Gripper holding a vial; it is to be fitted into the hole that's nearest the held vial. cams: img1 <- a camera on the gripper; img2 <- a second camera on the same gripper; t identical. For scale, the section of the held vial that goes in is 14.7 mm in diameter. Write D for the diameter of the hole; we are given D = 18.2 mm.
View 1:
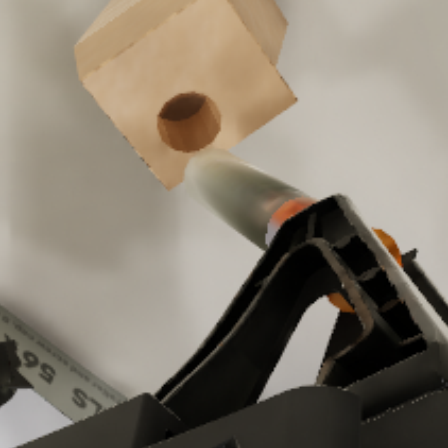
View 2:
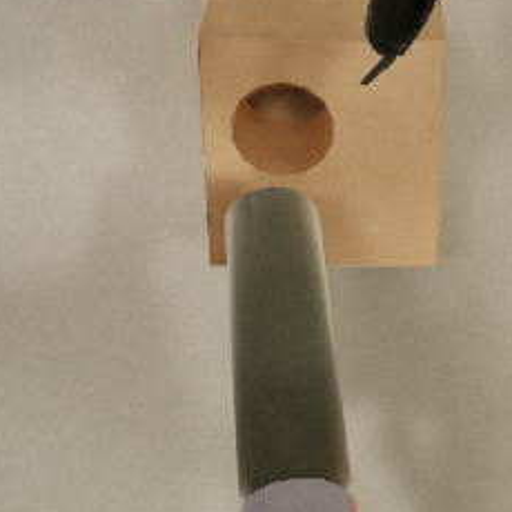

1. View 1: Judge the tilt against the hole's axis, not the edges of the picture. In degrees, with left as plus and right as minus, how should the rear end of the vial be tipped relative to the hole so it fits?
+13°
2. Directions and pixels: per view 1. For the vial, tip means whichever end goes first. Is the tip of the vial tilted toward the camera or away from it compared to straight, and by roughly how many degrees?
Away from the camera, 9°
